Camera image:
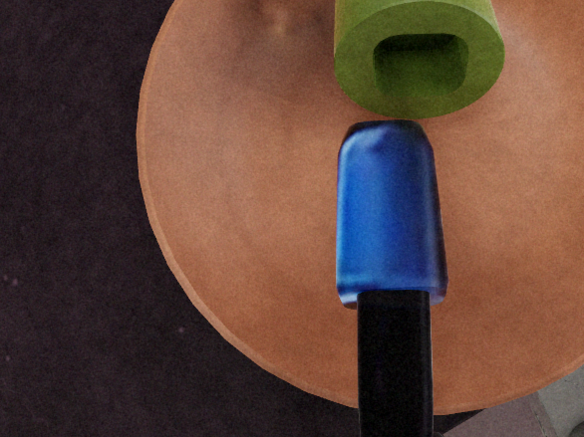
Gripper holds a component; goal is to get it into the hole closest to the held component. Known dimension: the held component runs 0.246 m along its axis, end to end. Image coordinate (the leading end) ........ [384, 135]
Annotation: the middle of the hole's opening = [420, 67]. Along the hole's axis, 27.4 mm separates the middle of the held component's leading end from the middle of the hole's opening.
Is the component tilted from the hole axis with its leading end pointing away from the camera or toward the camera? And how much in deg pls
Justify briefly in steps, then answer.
If it were straight, the component would be seen about 53° from end-on
It's seen about 59° from end-on
Its back end leans 59 - 53 = 6° away from the camera, so its leading end points toward the camera
Answer: 6° toward
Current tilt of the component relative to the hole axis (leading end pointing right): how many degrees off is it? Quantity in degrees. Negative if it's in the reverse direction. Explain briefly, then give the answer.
Leading end at [384, 135]
50 mm back along its center line: [395, 328]
If it were straight, that would be at [397, 323]
The difference has a component of 3.9 px left
At about 4.53 px/mm, that's 3.9 / 4.53 = 0.9 mm
Its back end leans asin(0.9 / 50) = 1° that way, so its leading end points right
Answer: 1
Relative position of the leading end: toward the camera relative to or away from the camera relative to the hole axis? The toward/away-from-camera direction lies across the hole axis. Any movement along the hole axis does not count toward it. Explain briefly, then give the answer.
Leading end at [384, 135], hole at [420, 67]
Gap along the axis ≈ 27.4 mm
Pushed straight in, it lands at [379, 61]
Its miss has a component of 9.3 px toward the camera
Scale that way ≈ 2.36 px/mm
Offset = 9.3 / 2.36 = 3.9 mm
Answer: toward
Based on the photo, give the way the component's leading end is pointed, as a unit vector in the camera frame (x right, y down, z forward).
[-0.06, -0.95, 0.30]
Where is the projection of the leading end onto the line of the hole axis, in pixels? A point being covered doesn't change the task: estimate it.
[429, 139]
